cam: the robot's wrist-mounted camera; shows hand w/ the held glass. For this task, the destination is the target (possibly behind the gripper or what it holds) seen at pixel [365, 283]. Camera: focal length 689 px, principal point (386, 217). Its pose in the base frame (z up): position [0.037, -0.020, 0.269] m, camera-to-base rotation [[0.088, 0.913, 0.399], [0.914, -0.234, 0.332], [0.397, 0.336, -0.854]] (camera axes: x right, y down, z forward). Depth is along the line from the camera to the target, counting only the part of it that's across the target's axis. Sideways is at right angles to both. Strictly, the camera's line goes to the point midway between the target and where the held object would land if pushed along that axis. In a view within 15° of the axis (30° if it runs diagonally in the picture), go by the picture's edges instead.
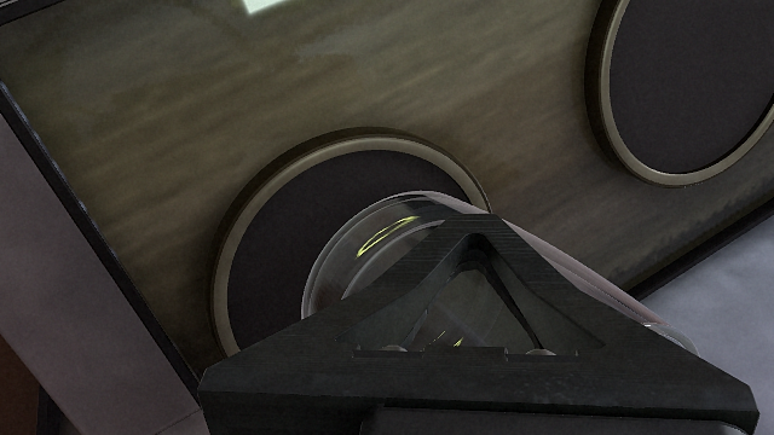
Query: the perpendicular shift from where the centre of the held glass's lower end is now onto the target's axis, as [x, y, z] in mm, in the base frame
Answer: [0.4, -7.4, 0.0]

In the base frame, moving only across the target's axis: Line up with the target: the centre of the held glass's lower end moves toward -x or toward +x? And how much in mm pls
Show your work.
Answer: Move to the right ≈ -6.4 mm, along [-0.53, 0.85, 0.00]
Move further from the camera ≈ -3.6 mm, along [0.85, 0.53, 0.00]
x: -6.4 × -0.53 + -3.6 × 0.85 = 0.3 mm
Answer: 0.3 mm +x

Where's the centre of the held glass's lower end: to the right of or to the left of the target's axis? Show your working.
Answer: Leading end at (396, 285), target at (365, 283)
Gap along the axis ≈ 6.3 mm
Pushed straight in, it lands at (388, 276)
Its miss has a component of 21.4 px to the right
Scale that way ≈ 3.32 px/mm
Offset = 21.4 / 3.32 = 6.4 mm
Answer: right

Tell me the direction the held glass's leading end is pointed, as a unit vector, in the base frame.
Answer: [-0.11, -0.09, -0.99]

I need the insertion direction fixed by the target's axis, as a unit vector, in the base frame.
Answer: [0.00, 0.00, -1.00]

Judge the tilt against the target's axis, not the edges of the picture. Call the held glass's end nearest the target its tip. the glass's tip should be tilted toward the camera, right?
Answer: no

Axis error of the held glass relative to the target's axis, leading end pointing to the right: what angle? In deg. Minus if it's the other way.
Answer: -1
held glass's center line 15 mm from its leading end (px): (423, 311)
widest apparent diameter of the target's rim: 281 px
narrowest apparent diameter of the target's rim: 233 px
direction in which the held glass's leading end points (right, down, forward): [-0.48, -0.42, 0.77]
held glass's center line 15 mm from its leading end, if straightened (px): (418, 307)
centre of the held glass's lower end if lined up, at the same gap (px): (374, 292)
